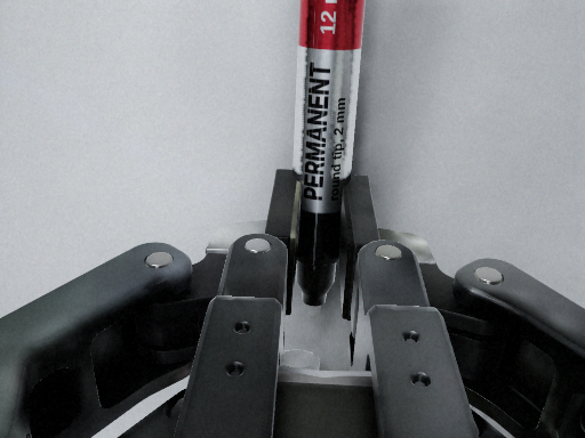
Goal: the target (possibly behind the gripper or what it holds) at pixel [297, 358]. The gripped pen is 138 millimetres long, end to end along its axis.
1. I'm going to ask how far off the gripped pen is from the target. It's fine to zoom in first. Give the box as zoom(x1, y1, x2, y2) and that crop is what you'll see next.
zoom(230, 190, 450, 410)
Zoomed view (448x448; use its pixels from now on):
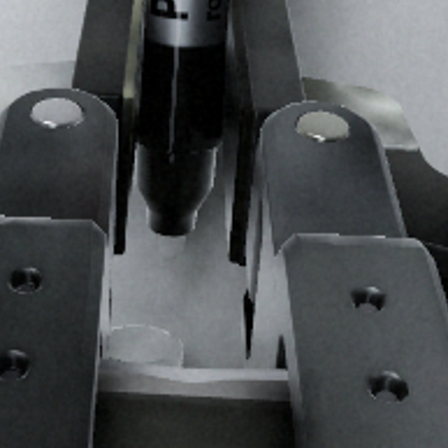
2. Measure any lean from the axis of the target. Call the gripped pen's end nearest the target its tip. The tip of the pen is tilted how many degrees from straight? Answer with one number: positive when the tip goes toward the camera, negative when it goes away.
-11°
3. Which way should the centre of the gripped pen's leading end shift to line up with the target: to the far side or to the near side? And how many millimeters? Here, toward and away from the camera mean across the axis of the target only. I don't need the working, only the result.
far side, 0.1 mm
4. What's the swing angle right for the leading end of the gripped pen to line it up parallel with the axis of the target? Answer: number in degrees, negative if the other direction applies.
1
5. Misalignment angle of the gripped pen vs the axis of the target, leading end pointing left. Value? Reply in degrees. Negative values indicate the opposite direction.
1
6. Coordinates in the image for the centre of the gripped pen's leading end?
(168,260)
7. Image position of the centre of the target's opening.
(137,344)
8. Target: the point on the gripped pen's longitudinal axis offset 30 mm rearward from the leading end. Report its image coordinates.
(180,69)
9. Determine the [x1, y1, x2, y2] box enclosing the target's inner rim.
[97, 326, 176, 362]
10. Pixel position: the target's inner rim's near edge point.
(136,362)
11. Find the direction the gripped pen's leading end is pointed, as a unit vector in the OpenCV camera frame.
[-0.04, 0.92, 0.40]
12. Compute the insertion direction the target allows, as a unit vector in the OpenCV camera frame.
[-0.02, 0.98, 0.22]
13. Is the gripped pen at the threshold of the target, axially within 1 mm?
no
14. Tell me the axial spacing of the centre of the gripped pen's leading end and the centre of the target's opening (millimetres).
13.2 mm
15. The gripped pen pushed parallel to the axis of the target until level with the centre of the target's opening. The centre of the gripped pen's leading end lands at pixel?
(166,345)
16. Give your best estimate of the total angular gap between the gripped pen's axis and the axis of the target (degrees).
11 degrees
